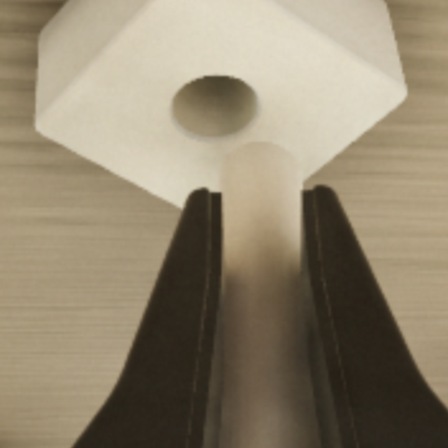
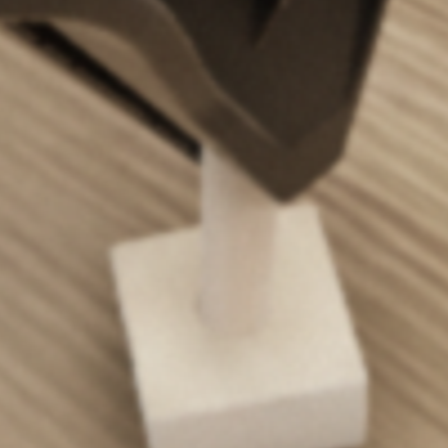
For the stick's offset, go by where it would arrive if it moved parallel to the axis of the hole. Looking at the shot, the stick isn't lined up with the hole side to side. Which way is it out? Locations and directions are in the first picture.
Right

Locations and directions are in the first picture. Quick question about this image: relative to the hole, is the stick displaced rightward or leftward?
It's displaced rightward.

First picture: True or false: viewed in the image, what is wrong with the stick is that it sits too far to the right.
True

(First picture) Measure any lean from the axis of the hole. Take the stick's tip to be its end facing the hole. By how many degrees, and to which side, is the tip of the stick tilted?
3° to the right

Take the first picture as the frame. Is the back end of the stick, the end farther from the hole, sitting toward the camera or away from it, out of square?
Toward the camera

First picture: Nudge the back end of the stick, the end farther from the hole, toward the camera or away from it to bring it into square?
Away from it

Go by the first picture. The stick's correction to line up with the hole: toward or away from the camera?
Toward

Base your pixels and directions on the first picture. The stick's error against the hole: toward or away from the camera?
Away

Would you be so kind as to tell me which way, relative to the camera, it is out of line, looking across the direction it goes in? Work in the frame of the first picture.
Away from the camera
